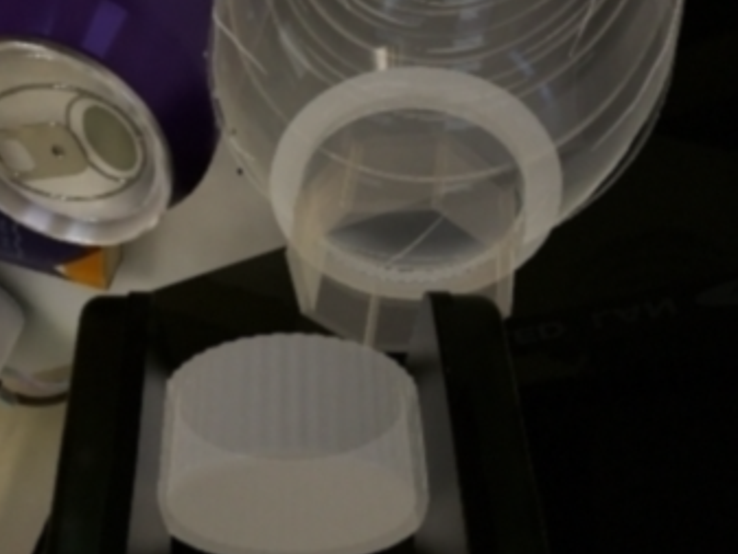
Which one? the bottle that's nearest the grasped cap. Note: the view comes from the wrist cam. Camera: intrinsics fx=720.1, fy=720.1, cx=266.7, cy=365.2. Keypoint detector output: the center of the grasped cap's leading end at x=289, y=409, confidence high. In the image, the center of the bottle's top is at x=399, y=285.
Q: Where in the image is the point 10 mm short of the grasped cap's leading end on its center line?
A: x=290, y=489
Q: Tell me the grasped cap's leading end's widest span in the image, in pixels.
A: 258 px
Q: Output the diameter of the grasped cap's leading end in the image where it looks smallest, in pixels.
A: 135 px
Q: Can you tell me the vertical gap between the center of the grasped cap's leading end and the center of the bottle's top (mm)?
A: 7.9 mm
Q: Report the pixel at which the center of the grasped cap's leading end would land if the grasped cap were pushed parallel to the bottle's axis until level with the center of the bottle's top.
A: x=301, y=354
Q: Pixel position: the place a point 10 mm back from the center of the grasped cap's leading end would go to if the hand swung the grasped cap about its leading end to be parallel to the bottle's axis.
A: x=272, y=487
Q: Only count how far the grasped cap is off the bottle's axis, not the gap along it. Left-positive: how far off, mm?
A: 9.2 mm
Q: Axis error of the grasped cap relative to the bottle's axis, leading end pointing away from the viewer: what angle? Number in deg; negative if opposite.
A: -1
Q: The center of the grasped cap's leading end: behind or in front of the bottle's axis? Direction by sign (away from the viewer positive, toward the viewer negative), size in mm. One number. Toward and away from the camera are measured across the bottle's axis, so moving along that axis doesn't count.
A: 14.7
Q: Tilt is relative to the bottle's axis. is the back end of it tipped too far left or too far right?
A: right
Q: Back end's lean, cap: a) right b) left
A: a
